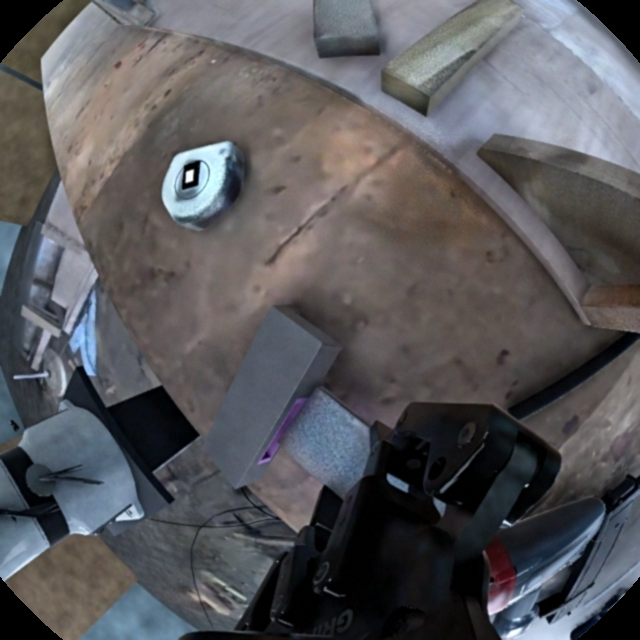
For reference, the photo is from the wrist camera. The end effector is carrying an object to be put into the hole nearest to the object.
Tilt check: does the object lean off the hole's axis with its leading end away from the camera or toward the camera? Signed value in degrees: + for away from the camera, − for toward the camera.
-1

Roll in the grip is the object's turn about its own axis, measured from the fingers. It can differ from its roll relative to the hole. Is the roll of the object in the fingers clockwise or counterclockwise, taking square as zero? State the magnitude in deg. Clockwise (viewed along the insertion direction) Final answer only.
0°

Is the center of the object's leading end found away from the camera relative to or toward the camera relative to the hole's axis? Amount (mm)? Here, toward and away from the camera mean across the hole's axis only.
toward, 3 mm

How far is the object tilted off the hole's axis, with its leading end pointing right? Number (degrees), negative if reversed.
0

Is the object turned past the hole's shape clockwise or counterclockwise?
clockwise
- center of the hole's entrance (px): (281, 433)
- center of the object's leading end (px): (298, 414)
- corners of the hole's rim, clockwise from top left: (294, 403), (305, 402), (270, 457), (260, 460)
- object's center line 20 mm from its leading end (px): (321, 435)
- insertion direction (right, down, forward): [-0.71, -0.49, 0.51]
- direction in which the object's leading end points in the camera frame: [-0.72, -0.49, 0.49]

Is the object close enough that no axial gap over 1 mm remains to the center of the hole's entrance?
yes
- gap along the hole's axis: 0 mm
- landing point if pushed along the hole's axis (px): (298, 414)
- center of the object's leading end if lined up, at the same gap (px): (282, 433)
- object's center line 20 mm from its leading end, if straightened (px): (321, 435)
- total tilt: 1°
